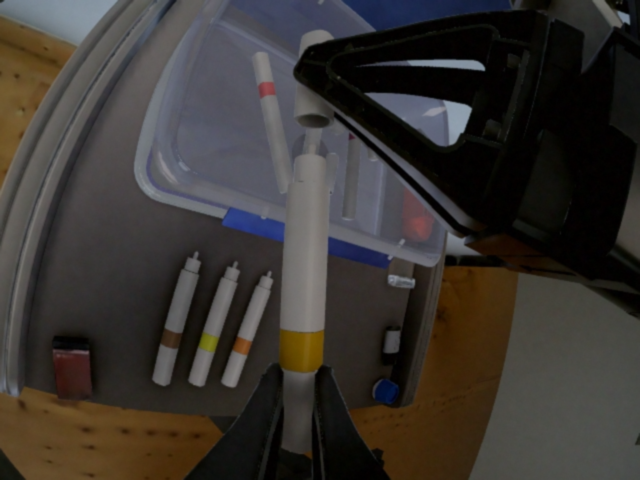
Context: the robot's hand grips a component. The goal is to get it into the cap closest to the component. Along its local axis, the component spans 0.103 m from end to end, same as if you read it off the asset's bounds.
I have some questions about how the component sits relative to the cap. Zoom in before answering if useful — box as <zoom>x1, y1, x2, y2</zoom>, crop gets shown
<zoom>230, 110, 400, 280</zoom>
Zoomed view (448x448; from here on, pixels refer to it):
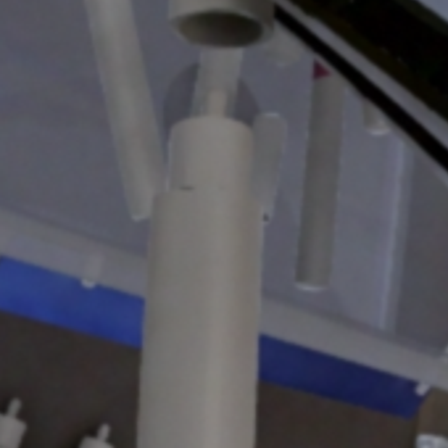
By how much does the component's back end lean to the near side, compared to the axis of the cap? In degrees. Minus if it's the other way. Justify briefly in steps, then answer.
If it were straight, the component would be seen about 70° from end-on
It's seen about 65° from end-on
Its back end leans 70 - 65 = 5° to the near side, so its leading end points to the far side
So: 5
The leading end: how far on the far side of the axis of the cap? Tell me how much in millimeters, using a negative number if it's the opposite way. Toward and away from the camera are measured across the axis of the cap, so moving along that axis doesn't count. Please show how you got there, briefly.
Leading end at (214, 87), cap at (221, 29)
Gap along the axis ≈ 8.0 mm
Pushed straight in, it lands at (217, 30)
Its miss has a component of 0.9 px to the far side
Scale that way ≈ 3.09 px/mm
Offset = 0.9 / 3.09 = 0.3 mm
So: 0.3
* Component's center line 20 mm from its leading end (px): (206, 238)
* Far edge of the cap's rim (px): (220, 46)
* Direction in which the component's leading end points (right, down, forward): [0.04, -0.99, 0.12]
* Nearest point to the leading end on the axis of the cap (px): (218, 86)
